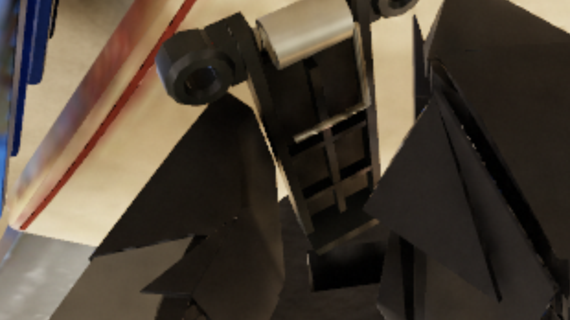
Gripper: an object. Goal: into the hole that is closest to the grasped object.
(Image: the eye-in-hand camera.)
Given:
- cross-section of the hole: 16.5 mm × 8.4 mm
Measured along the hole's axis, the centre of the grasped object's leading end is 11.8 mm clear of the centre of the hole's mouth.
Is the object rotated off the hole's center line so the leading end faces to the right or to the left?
Right
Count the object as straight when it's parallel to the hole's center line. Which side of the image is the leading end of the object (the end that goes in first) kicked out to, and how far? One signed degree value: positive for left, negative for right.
-4°
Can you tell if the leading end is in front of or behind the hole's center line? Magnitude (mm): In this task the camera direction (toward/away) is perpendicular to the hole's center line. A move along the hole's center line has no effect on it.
Behind, 3.4 mm
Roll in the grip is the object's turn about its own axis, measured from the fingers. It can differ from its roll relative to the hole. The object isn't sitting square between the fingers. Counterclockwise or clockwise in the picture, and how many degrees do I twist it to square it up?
Clockwise, 27°
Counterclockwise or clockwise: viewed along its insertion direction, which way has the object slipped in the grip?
It has slipped counterclockwise in the grip.
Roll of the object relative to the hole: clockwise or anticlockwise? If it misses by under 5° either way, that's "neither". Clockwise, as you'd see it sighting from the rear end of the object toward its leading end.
Anticlockwise
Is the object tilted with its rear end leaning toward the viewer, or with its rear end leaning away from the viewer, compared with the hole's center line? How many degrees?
Toward, 1°
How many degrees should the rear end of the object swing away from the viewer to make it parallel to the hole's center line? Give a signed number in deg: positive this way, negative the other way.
+1
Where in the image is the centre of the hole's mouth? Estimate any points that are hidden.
(351, 265)
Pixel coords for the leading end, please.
(345, 220)
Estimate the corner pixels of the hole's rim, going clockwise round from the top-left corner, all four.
(306, 250), (390, 239), (398, 280), (310, 292)
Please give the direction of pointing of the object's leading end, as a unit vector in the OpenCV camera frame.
[0.09, 0.56, 0.82]
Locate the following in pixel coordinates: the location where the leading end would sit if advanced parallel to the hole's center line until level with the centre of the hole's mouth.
(347, 249)
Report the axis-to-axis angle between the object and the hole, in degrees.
4°
